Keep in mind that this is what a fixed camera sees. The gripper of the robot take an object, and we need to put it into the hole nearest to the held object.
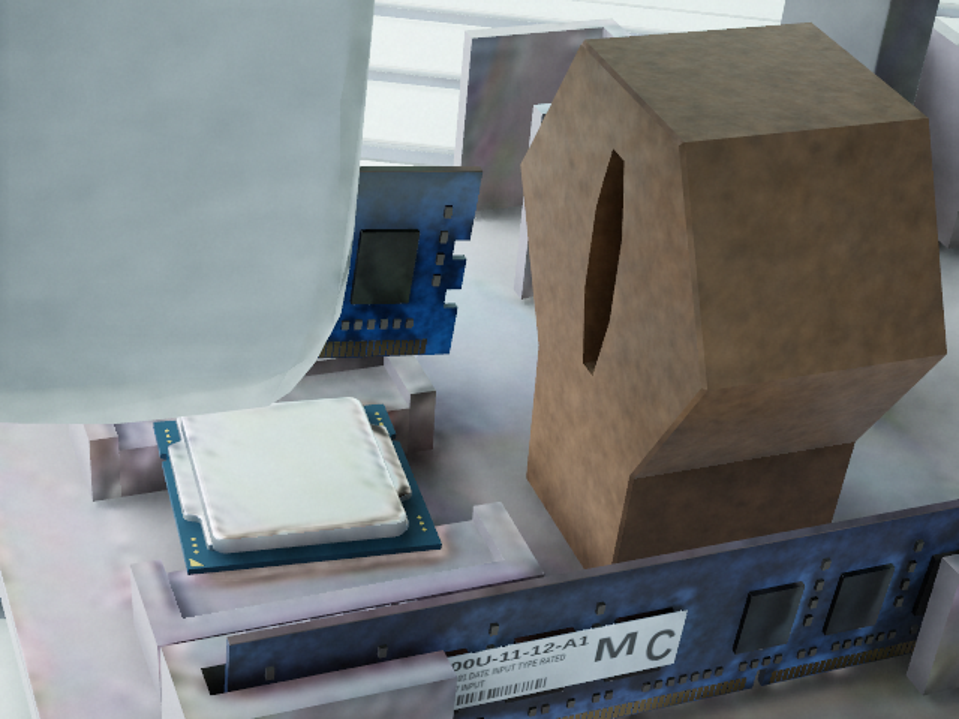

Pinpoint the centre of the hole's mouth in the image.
[602, 266]
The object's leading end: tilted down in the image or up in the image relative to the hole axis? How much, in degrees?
6° down
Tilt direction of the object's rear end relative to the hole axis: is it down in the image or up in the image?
up
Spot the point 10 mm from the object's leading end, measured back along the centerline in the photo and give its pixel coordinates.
[397, 264]
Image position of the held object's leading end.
[464, 262]
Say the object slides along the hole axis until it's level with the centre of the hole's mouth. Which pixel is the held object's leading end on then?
[589, 248]
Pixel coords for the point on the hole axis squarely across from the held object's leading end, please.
[476, 281]
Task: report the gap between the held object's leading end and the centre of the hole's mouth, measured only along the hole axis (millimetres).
19
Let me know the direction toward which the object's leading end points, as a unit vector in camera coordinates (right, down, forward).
[0.94, -0.03, 0.34]
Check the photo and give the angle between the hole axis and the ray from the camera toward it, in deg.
66
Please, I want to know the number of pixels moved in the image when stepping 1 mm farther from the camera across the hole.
2.9
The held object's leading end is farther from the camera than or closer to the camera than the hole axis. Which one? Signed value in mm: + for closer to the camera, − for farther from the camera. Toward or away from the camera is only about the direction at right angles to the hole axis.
-4
